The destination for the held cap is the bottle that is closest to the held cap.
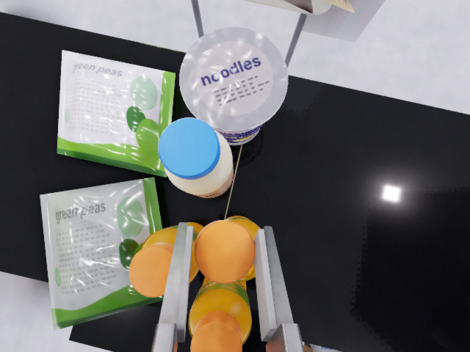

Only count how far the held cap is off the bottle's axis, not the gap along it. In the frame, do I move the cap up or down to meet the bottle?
down

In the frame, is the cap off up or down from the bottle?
up

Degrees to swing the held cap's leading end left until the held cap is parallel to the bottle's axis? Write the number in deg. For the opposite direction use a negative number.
-8

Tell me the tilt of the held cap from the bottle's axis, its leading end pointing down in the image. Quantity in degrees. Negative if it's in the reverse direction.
2

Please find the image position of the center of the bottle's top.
[239, 258]

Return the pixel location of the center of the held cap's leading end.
[222, 248]

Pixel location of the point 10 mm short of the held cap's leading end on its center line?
[224, 250]

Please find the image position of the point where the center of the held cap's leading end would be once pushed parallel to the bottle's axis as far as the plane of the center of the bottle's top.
[223, 244]

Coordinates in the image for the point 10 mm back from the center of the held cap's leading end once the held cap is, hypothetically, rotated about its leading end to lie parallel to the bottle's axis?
[221, 250]
